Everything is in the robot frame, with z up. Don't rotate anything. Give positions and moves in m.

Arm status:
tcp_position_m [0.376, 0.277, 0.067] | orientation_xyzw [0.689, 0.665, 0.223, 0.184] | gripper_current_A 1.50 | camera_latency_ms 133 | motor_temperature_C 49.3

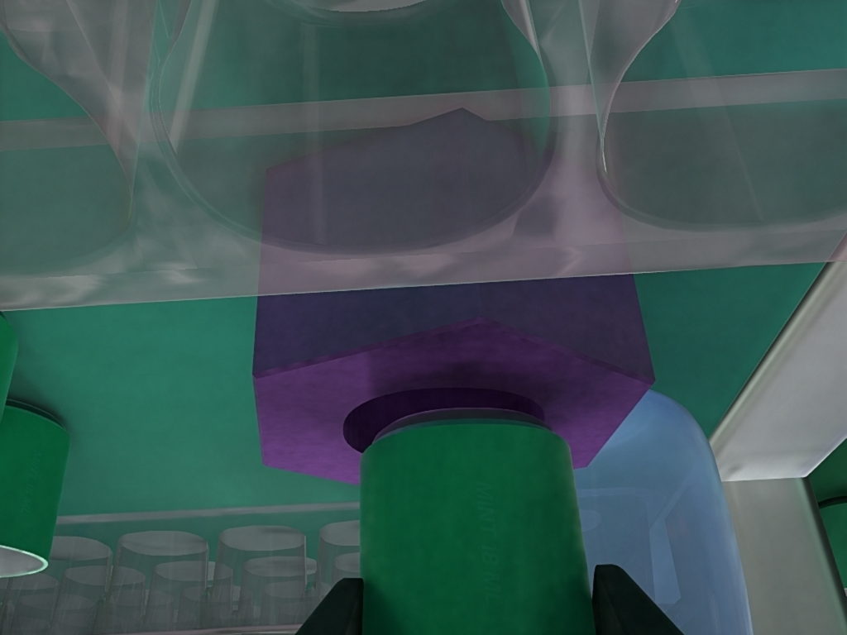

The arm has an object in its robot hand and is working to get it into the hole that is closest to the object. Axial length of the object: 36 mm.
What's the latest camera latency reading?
133 ms

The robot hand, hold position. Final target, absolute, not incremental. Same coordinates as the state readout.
[0.376, 0.277, 0.067]

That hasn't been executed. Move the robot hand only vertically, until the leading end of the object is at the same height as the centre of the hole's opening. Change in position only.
[0.000, 0.000, -0.004]
